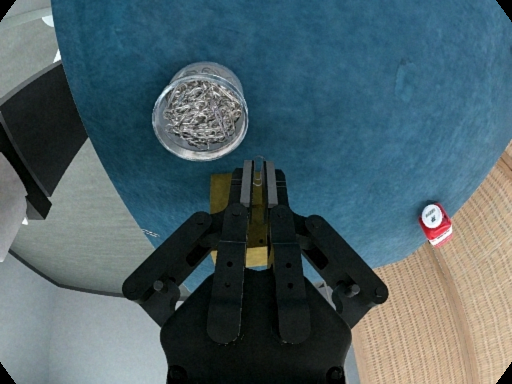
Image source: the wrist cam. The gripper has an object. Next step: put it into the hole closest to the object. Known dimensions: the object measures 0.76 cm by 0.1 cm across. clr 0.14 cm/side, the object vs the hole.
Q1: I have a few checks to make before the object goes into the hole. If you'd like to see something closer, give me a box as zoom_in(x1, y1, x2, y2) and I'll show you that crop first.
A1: zoom_in(220, 140, 320, 240)
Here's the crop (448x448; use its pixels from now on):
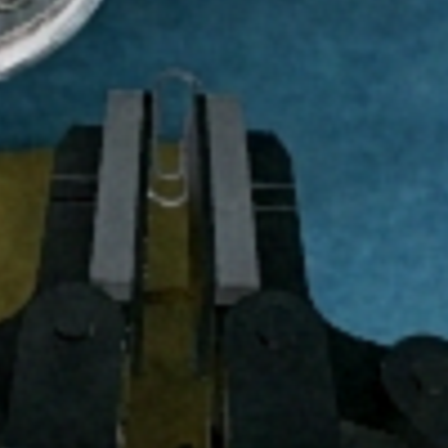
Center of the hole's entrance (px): (160, 296)
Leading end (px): (166, 203)
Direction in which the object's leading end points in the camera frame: [-0.04, 0.65, 0.76]
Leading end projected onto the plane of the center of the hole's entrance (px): (159, 295)
